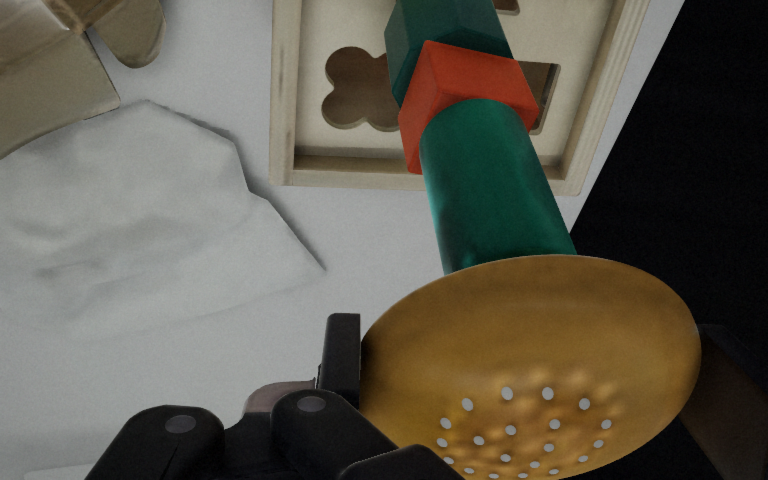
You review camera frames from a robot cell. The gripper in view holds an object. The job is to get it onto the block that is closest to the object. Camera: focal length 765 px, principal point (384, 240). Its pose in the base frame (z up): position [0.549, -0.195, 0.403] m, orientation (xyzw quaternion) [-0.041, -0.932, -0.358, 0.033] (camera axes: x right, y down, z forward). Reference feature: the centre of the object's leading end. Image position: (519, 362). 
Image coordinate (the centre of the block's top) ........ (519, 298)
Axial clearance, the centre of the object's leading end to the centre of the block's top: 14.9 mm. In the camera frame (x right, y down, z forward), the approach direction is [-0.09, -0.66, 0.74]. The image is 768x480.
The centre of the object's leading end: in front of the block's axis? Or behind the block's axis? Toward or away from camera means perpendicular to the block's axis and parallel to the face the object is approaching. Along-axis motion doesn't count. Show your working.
Leading end at (519, 362), block at (519, 298)
Gap along the axis ≈ 14.9 mm
Pushed straight on, it lands at (504, 310)
Its miss has a component of 8.1 px away from the viewer
Scale that way ≈ 2.94 px/mm
Offset = 8.1 / 2.94 = 2.8 mm
Final answer: Behind

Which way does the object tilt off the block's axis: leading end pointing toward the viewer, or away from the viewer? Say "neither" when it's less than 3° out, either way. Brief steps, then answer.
If it were straight, the object would be seen about 53° from end-on
It's seen about 58° from end-on
Its back end leans 58 - 53 = 5° away from the viewer, so its leading end points toward the viewer
Final answer: Toward

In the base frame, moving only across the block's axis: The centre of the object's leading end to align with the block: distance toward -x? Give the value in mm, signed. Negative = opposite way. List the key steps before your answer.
Move to the right ≈ 4.1 mm, along [-0.97, -0.25, 0.00]
Move away from the viewer ≈ -2.7 mm, along [-0.25, 0.97, 0.00]
x: 4.1 × -0.97 + -2.7 × -0.25 = -3.3 mm
Final answer: +3.3

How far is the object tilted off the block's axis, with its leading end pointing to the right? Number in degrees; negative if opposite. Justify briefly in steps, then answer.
Leading end at (519, 362)
10 mm back along its center line: (527, 403)
If it were straight, that would be at (530, 400)
The difference has a component of 3.2 px to the left
At about 4.96 px/mm, that's 3.2 / 4.96 = 0.6 mm
Its back end leans asin(0.6 / 10) = 3° that way, so its leading end points to the right
Final answer: +3

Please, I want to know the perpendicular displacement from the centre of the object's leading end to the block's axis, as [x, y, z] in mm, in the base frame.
[-3.3, -3.7, 0.0]

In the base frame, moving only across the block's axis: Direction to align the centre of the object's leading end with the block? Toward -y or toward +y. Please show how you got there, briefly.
Move to the right ≈ 4.1 mm, along [-0.97, -0.25, 0.00]
Move away from the viewer ≈ -2.7 mm, along [-0.25, 0.97, 0.00]
y: 4.1 × -0.25 + -2.7 × 0.97 = -3.6 mm
Final answer: -y

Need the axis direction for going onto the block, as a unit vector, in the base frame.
[0.00, 0.00, -1.00]

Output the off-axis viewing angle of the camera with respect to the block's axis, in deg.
49°

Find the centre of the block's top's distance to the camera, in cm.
17.5 cm

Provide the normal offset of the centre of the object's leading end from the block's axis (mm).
4.9 mm
